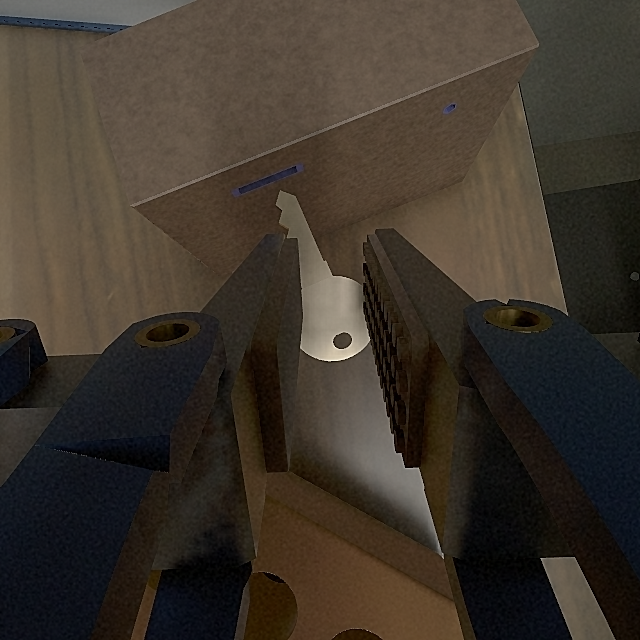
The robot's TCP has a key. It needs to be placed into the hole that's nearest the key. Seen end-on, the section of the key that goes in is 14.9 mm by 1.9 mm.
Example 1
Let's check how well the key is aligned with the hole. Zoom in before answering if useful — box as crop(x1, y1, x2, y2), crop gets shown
crop(150, 10, 480, 340)
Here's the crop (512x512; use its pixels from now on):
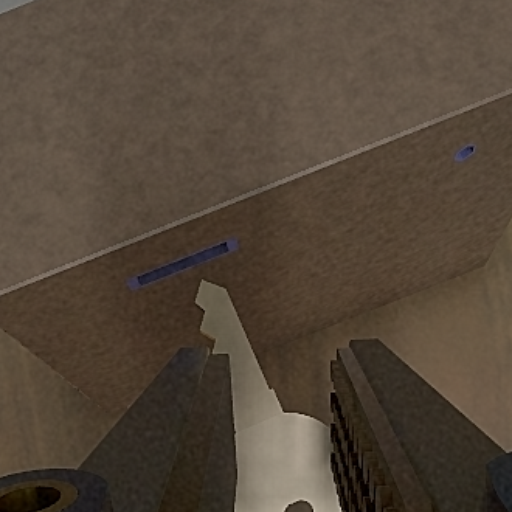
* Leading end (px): [203, 281]
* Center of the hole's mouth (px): [182, 264]
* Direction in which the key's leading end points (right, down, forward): [-0.37, -0.93, 0.06]
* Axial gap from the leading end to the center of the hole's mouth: 6 mm
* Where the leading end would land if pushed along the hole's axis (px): [191, 251]
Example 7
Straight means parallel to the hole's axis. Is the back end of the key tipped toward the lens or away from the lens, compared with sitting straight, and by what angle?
Away from the lens, 6°
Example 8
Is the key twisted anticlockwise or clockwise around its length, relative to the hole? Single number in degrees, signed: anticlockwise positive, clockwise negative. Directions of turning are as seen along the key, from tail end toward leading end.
-1
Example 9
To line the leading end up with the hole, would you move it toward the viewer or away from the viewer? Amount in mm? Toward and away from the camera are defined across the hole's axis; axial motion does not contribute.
3 mm away
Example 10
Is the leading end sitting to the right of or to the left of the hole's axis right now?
Right
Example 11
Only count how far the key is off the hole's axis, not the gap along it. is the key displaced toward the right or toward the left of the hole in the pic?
toward the right
